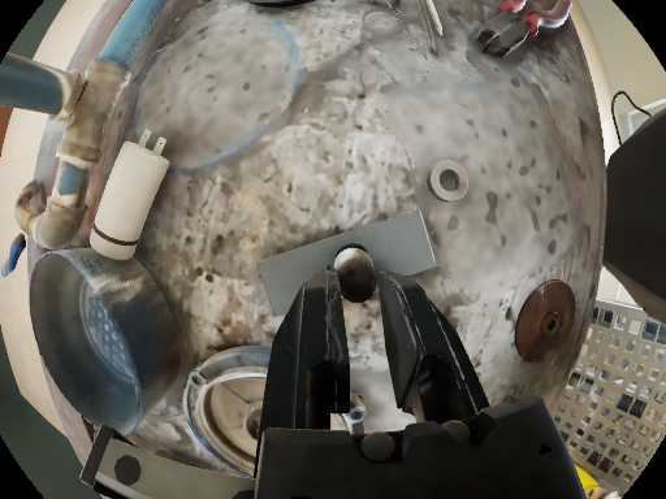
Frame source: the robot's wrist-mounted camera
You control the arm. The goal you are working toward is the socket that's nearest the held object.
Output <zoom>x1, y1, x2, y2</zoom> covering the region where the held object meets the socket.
<zoom>270, 180, 410, 320</zoom>
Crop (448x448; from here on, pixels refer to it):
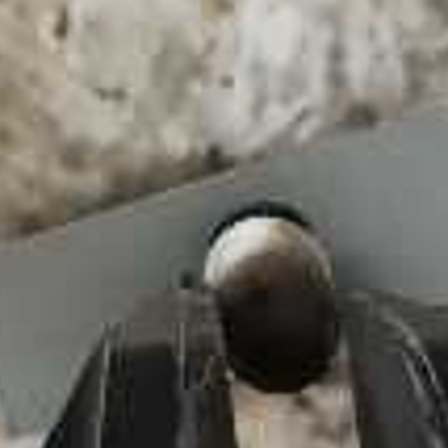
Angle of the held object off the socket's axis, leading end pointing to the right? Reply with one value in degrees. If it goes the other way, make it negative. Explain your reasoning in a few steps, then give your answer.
Leading end at [266, 276]
10 mm back along its center line: [272, 312]
If it were straight, that would be at [269, 287]
The difference has a component of 3.8 px to the right
At about 8.13 px/mm, that's 3.8 / 8.13 = 0.5 mm
Its back end leans asin(0.5 / 10) = 3° that way, so its leading end points to the left
Answer: -3
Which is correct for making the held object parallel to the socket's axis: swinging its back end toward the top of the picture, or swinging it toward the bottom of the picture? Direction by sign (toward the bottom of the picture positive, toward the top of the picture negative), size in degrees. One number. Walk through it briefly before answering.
Leading end at [266, 276]
10 mm back along its center line: [272, 312]
If it were straight, that would be at [269, 287]
The difference has a component of 26.2 px toward the bottom of the picture
At about 8.03 px/mm, that's 26.2 / 8.03 = 3.3 mm
Its back end leans asin(3.3 / 10) = 19° that way, so its leading end points toward the top of the picture
Answer: -19
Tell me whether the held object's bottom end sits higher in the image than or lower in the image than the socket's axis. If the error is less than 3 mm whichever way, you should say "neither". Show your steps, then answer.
Leading end at [266, 276], socket at [266, 266]
Gap along the axis ≈ 9.2 mm
Pushed straight in, it lands at [263, 267]
Its miss has a component of 1.5 px toward the bottom of the picture
Scale that way ≈ 6.85 px/mm
Offset = 1.5 / 6.85 = 0.2 mm
Answer: neither
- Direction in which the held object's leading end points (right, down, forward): [-0.01, -0.39, 0.92]
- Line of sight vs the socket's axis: 7 degrees
